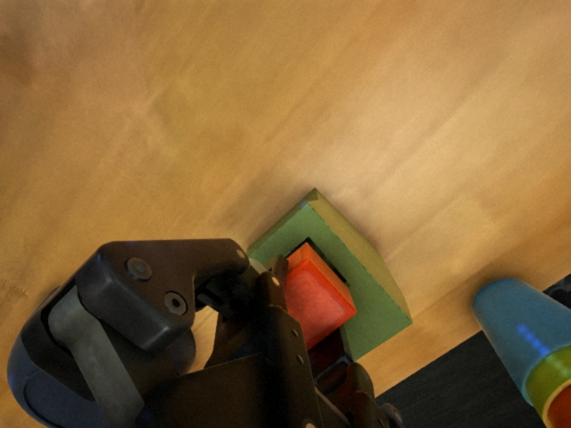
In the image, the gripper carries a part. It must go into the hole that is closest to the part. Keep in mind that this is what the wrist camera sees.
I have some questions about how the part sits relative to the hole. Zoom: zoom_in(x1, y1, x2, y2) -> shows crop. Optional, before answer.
zoom_in(250, 200, 390, 340)
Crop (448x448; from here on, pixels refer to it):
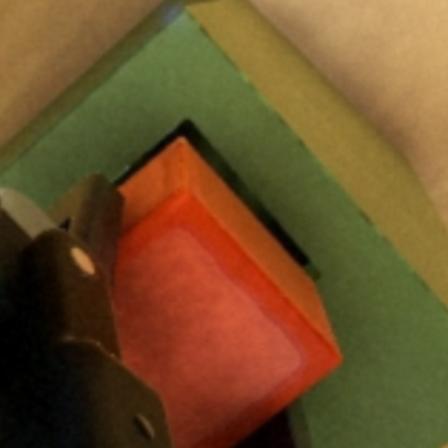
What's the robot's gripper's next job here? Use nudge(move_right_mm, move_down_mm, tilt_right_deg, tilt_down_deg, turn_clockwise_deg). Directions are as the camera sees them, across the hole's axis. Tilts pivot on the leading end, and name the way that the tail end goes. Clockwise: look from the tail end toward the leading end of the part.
nudge(-0.5, 0.1, -14, -5, -1)
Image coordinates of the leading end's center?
(169, 272)
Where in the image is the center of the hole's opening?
(178, 256)
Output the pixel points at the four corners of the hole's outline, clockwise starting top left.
(43, 238), (187, 115), (324, 276), (169, 393)
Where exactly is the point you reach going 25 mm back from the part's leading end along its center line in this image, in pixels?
(173, 338)
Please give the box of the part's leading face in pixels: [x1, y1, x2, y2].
[26, 133, 314, 404]
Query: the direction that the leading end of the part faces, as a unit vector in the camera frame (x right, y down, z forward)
[0.04, -0.16, 0.99]
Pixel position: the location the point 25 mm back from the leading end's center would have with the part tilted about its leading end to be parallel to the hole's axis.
(133, 323)
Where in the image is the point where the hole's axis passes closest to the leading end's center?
(166, 272)
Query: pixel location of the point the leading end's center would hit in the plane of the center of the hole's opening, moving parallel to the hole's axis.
(180, 256)
